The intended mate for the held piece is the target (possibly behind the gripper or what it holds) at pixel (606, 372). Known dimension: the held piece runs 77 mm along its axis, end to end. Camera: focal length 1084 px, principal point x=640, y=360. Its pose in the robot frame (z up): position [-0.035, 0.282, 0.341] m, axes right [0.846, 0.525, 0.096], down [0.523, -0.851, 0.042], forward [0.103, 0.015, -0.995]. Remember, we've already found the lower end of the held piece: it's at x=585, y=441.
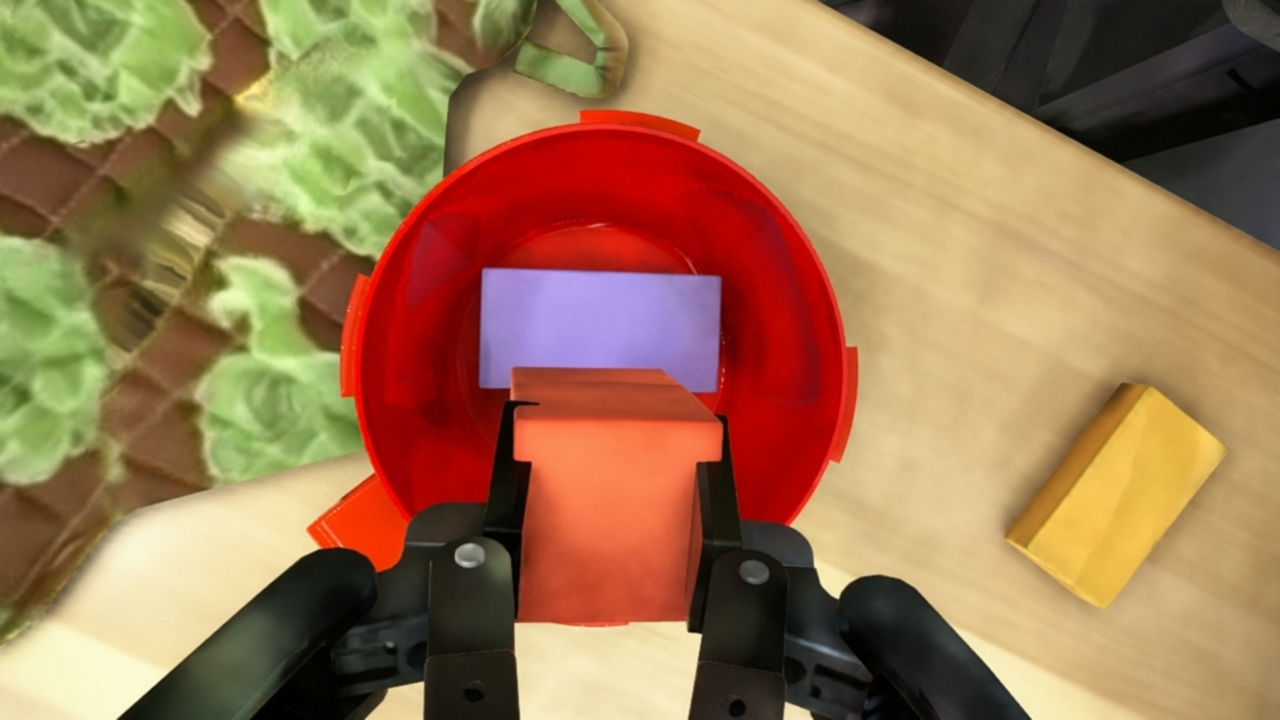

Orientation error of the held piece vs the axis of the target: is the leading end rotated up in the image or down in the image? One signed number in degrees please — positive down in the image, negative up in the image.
-4.1
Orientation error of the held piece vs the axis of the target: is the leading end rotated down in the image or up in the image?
Up
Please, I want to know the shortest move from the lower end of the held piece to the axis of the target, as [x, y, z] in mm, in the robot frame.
[-1.5, 16.5, 0.0]
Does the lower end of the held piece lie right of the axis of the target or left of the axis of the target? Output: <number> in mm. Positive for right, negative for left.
-7
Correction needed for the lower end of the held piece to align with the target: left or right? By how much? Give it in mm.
Right, 7 mm
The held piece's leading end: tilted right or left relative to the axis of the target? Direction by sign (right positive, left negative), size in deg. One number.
-1.0
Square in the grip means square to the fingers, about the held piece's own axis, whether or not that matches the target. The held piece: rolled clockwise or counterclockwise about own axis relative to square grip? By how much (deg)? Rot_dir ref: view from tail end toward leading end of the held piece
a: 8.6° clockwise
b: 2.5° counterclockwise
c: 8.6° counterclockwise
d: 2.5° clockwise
b
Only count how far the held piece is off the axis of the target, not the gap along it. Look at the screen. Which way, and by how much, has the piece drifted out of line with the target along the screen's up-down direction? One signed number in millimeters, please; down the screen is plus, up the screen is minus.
+15 mm
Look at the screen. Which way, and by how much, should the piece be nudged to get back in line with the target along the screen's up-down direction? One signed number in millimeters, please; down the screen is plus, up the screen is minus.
-15 mm
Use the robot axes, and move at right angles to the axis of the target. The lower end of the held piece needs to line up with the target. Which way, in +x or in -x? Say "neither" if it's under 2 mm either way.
neither
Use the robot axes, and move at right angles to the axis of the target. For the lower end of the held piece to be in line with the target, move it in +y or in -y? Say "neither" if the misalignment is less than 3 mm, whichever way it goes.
+y
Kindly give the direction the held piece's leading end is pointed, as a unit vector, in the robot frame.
[-0.05, 0.05, -1.00]
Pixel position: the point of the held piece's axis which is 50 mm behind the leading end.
x=601, y=488
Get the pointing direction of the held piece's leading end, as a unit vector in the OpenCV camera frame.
[-0.11, -0.11, 0.99]
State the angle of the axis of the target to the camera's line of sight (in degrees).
4.8°
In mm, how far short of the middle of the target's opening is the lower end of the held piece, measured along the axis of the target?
Hard to tell from nearly end-on: probably 29 to 60 mm. A side view would settle it.
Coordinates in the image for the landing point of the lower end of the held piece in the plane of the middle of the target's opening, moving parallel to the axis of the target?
x=579, y=426
